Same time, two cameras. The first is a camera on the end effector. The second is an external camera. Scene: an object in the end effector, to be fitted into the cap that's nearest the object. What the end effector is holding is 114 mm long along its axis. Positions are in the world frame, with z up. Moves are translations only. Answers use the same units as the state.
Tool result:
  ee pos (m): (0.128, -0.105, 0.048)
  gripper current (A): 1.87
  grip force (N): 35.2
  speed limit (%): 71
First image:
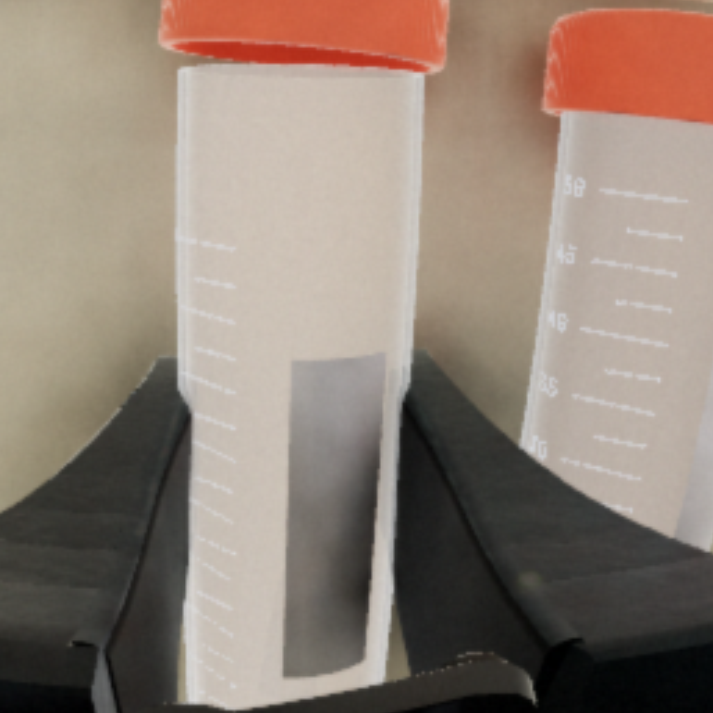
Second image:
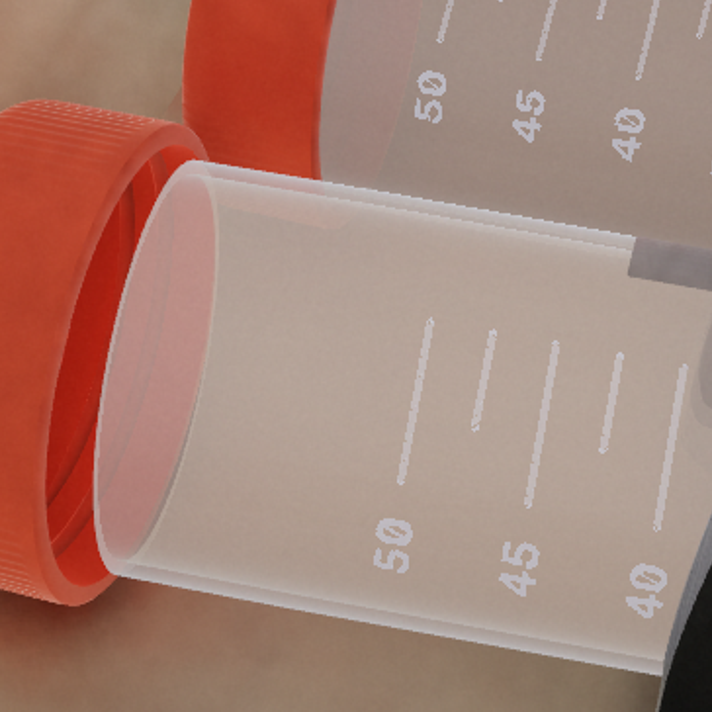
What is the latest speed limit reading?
71%
